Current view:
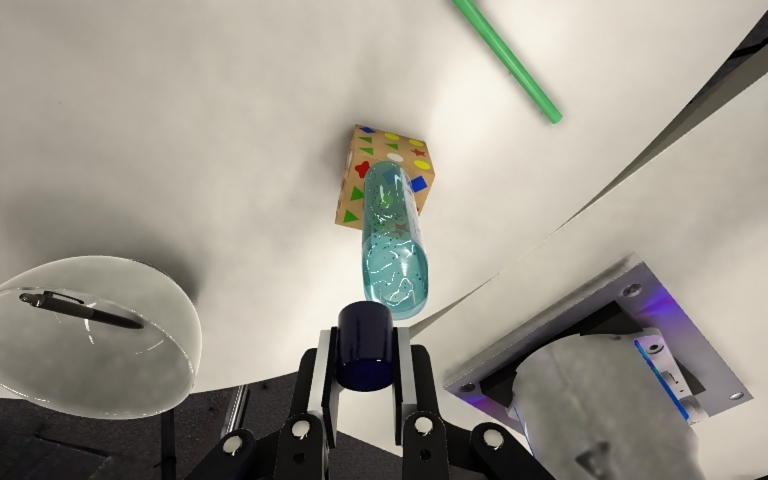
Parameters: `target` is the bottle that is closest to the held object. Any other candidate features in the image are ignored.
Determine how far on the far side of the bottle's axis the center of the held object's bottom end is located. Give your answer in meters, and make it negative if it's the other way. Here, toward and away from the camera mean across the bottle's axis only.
-0.0007
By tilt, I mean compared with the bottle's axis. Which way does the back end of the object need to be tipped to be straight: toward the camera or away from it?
The back end needs to be tipped toward the camera.
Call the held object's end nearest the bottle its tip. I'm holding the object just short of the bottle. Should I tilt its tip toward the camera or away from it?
Away from the camera.
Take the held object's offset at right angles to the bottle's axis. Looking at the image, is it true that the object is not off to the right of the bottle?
Yes
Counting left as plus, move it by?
-13.5 mm
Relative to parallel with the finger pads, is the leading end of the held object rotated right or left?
left
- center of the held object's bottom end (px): (365, 317)
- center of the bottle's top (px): (395, 288)
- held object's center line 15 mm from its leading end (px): (366, 349)
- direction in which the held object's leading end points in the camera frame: [-0.06, -0.65, 0.76]
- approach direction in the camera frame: [-0.04, -0.58, 0.81]
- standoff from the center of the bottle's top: 0.0173 m
